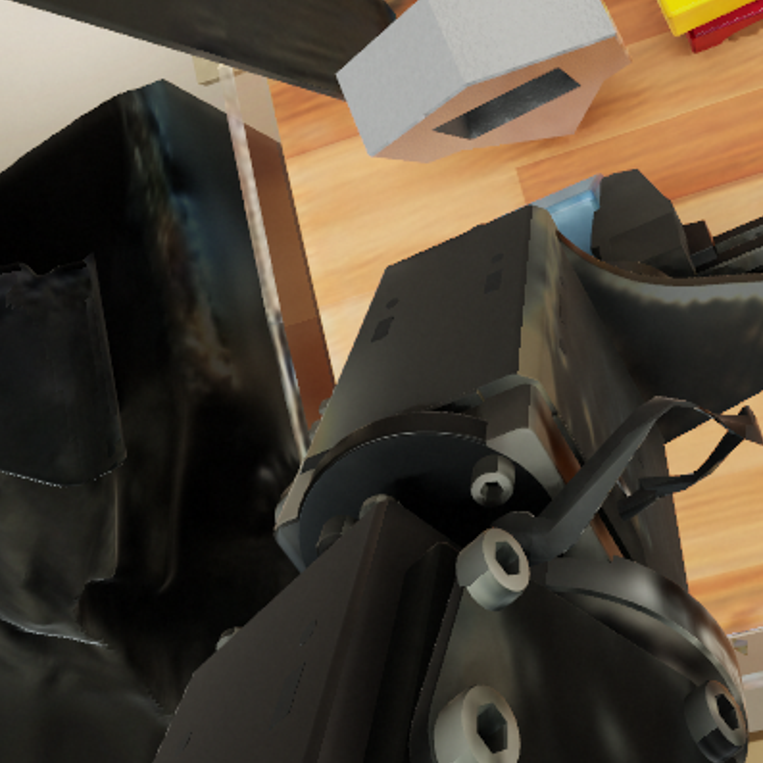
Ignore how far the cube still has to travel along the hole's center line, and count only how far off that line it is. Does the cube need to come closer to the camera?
No.

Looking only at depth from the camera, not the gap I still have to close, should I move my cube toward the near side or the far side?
Toward the far side.

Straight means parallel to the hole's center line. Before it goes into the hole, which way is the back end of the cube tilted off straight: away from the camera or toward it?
The back end is tilted 11° away from the camera.

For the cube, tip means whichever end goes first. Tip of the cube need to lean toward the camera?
No

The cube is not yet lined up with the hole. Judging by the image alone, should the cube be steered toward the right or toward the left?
Toward the right

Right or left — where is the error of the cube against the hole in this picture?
Left
